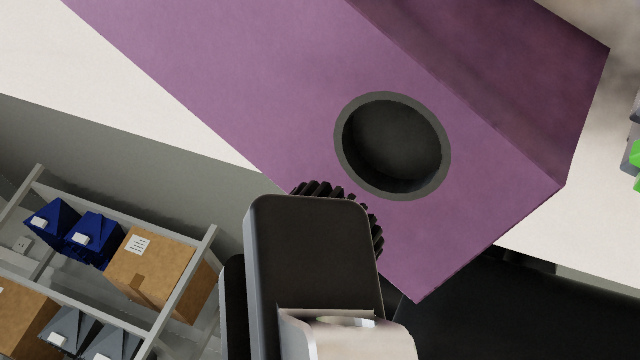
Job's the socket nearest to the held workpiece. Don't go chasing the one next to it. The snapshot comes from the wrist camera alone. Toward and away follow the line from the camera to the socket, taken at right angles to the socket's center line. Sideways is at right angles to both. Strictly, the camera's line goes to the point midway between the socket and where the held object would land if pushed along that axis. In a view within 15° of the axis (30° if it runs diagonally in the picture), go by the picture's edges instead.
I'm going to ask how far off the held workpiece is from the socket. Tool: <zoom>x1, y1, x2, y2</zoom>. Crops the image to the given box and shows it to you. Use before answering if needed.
<zoom>220, 0, 530, 310</zoom>
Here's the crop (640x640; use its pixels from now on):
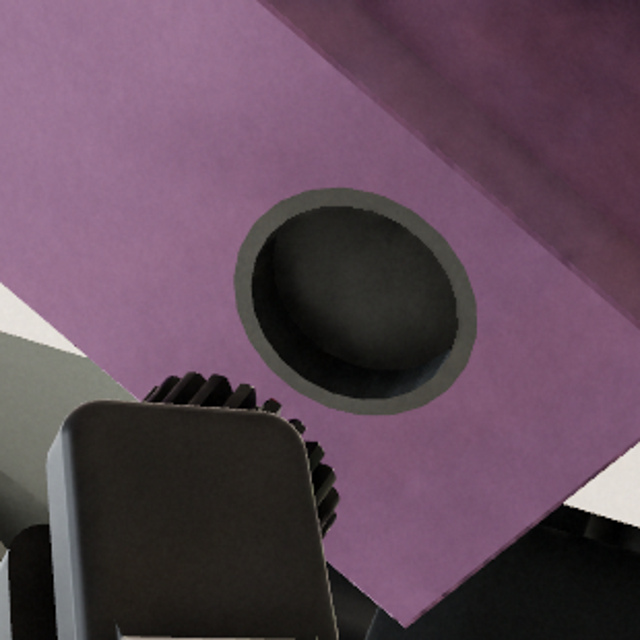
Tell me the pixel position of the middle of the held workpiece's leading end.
(240, 458)
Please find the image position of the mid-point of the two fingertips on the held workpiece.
(143, 487)
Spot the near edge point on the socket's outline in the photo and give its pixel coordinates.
(406, 228)
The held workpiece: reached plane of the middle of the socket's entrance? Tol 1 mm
No
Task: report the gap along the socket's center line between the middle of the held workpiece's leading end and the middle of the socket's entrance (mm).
33
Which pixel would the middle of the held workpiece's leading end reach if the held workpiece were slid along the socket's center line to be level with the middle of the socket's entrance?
(349, 305)
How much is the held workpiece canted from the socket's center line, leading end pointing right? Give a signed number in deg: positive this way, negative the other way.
1
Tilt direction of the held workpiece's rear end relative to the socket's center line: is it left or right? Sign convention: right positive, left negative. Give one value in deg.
-1
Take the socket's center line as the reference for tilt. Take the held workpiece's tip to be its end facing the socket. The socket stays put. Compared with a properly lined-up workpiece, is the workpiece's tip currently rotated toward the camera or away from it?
The tip is rotated 13° toward the camera.
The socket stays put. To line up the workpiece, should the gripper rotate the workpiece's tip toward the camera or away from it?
Rotate the tip 13° away from the camera.
